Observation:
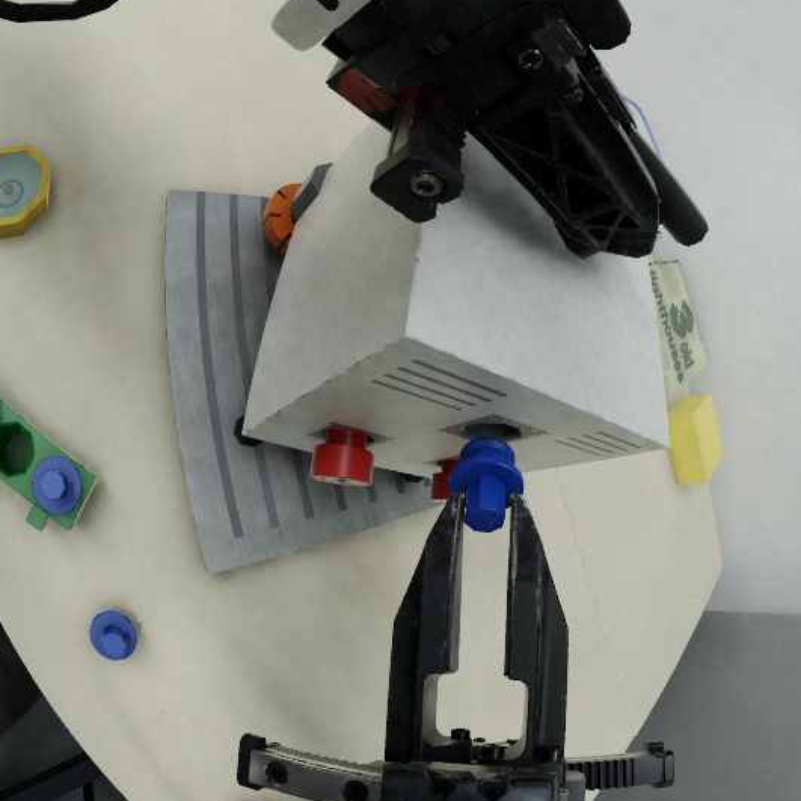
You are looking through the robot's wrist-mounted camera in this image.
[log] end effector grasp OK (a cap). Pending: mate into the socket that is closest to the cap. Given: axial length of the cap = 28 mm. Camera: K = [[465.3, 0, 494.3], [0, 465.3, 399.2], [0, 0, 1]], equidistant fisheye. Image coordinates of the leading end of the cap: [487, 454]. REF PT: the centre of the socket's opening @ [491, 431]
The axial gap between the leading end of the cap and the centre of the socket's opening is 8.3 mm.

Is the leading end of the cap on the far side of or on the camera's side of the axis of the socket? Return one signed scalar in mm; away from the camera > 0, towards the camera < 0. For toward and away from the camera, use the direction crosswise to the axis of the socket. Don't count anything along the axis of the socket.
-2.0

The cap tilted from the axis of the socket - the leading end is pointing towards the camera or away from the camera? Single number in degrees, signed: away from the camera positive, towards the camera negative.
+34

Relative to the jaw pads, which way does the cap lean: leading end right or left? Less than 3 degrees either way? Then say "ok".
ok

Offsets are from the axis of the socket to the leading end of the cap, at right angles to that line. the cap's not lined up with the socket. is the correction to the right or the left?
to the right

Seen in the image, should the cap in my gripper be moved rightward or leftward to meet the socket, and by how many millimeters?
Rightward, 1.0 mm

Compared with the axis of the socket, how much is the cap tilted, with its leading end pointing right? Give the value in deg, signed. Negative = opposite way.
0
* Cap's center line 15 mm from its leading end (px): [485, 487]
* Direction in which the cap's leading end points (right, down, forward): [0.02, -0.59, 0.81]
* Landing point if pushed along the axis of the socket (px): [488, 429]
